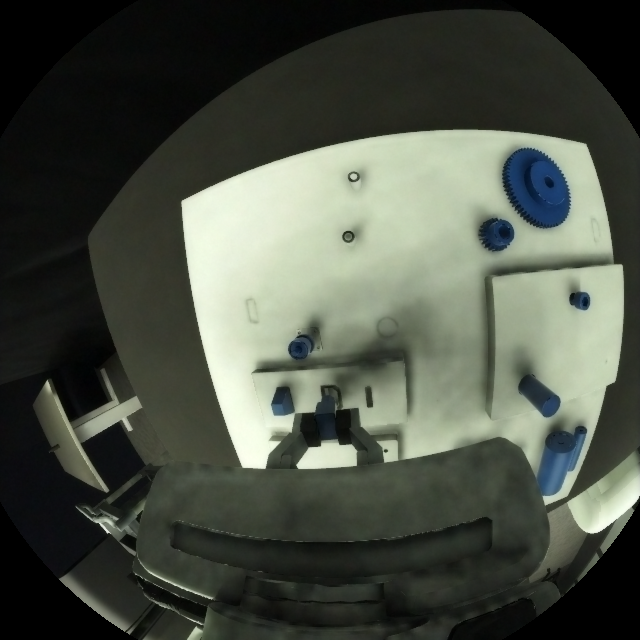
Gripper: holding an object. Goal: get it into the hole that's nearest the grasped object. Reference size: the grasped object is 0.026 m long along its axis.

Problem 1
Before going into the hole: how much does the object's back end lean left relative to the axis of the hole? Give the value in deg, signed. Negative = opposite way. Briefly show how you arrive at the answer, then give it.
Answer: Leading end at (330, 405)
20 mm back along its center line: (328, 422)
If it were straight, that would be at (323, 420)
The difference has a component of 4.7 px right
At about 1.58 px/mm, that's 4.7 / 1.58 = 3.0 mm
Its back end leans asin(3.0 / 20) = 9° that way, so its leading end points left
Final answer: -9
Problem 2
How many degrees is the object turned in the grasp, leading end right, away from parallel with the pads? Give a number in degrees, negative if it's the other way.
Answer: 0
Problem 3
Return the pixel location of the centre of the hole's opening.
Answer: (332, 398)
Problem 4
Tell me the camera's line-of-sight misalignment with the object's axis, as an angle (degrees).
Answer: 33 degrees
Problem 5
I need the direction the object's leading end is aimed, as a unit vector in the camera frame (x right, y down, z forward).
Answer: [0.10, -0.24, 0.97]
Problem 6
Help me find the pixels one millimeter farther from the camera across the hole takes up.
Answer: 1.2
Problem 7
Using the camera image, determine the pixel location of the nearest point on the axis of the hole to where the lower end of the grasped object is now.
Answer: (329, 405)
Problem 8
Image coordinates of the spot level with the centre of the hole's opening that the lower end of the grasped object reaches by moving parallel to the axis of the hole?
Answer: (332, 398)
